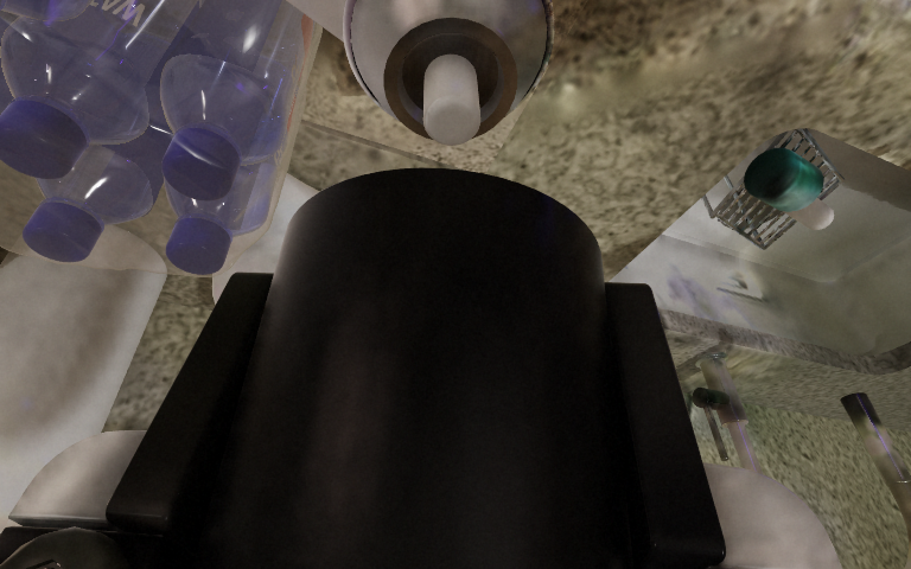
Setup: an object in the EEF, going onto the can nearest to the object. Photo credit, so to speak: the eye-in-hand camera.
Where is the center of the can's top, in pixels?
[451, 124]

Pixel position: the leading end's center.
[442, 273]

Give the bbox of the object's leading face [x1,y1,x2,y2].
[285, 167, 600, 334]

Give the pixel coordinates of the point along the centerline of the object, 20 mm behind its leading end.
[433, 389]

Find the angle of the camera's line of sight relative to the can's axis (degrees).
35

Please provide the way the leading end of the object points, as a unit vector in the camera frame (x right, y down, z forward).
[0.06, -0.87, 0.48]

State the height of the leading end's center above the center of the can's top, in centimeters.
3.6

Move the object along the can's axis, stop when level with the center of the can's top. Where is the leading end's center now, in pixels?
[441, 138]

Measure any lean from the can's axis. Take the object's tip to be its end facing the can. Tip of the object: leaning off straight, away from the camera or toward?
Toward

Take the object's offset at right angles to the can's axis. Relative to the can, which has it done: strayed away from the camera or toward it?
away

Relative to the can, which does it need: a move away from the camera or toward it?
toward

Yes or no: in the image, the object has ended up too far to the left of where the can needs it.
Yes

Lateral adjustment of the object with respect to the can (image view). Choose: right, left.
Right

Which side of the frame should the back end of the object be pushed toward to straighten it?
Right

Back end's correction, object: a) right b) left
a
